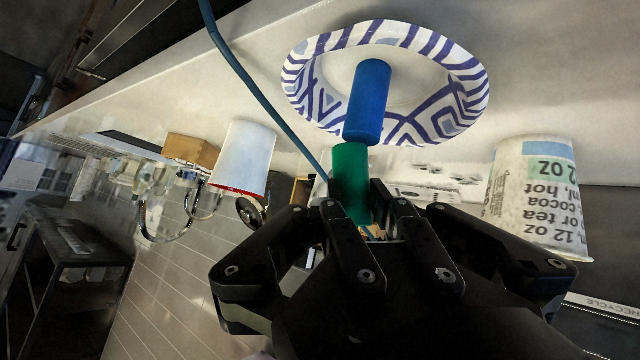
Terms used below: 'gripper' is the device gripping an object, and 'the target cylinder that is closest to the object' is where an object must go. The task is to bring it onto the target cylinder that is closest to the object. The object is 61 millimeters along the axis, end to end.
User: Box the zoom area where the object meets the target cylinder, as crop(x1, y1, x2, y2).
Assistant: crop(280, 100, 410, 230)
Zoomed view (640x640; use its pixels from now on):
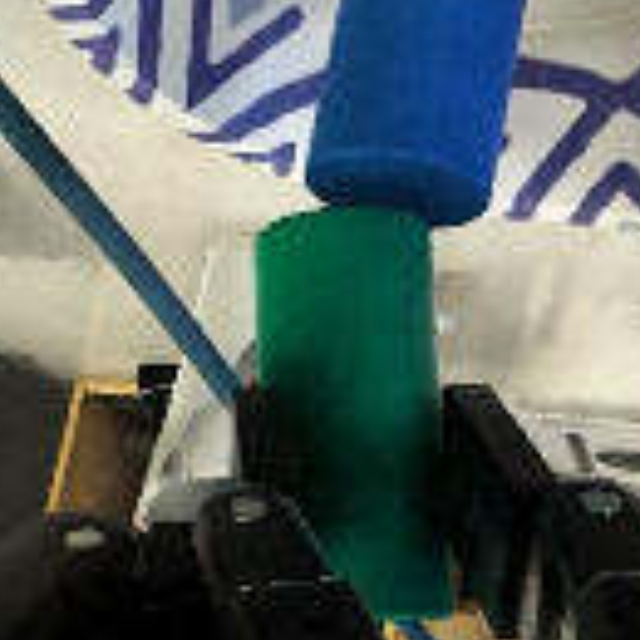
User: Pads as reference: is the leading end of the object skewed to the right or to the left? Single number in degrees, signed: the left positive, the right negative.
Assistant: 0
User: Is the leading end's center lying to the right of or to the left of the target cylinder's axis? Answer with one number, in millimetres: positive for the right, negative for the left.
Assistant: -7.0
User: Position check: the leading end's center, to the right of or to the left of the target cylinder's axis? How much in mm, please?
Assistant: 7.0 mm left
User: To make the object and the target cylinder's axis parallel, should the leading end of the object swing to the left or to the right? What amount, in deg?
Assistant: 14° right
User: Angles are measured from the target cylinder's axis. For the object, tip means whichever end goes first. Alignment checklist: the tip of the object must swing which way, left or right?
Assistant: right
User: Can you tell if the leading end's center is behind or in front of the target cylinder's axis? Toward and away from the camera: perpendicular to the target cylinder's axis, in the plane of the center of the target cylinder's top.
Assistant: behind
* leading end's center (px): x=340, y=235
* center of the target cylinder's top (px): x=394, y=196
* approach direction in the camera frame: [0.22, -0.96, 0.18]
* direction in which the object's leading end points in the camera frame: [-0.02, -0.98, 0.21]
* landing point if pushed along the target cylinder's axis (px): x=347, y=201
